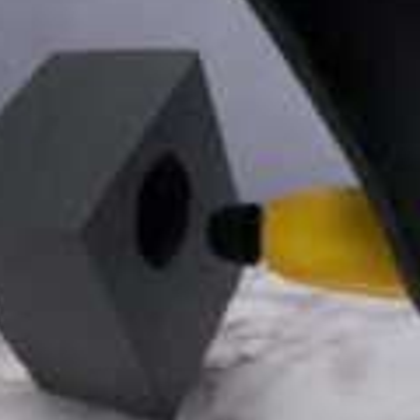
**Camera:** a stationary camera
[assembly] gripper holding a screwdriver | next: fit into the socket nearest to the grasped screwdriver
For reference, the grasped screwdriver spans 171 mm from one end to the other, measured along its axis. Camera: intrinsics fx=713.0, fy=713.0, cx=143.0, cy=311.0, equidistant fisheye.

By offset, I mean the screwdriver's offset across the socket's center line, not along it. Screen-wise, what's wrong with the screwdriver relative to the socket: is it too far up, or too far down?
It's too far down on the screen.

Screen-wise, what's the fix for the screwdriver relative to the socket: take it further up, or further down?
Take it further up on the screen.

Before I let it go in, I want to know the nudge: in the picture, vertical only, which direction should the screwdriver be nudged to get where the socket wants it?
Up

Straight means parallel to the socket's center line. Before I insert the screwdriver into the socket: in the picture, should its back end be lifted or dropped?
Dropped

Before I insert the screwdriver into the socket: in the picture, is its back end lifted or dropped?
Lifted
